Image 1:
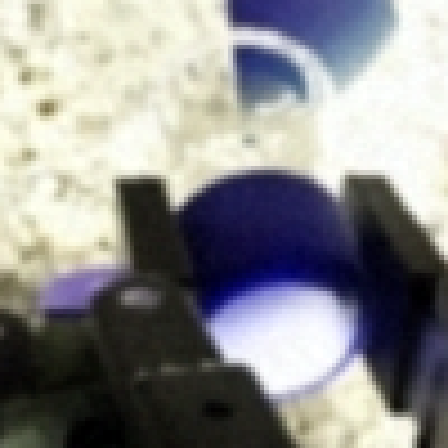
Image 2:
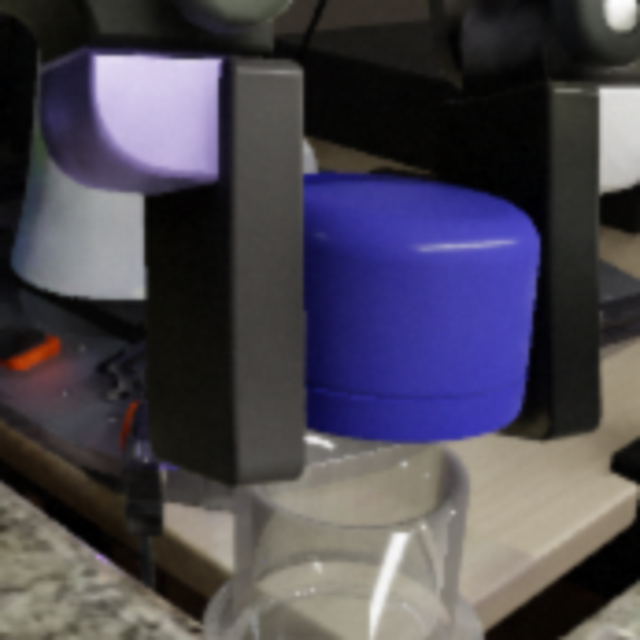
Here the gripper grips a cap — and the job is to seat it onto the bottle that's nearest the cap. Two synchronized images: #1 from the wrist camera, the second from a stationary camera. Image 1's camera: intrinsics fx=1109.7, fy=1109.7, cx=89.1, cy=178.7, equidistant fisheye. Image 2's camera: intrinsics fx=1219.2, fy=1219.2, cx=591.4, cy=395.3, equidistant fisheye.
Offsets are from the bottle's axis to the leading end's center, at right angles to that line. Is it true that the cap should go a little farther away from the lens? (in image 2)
Yes
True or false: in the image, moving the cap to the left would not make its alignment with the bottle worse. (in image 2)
True
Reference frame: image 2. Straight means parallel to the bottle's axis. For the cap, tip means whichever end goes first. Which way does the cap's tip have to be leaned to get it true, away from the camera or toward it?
Away
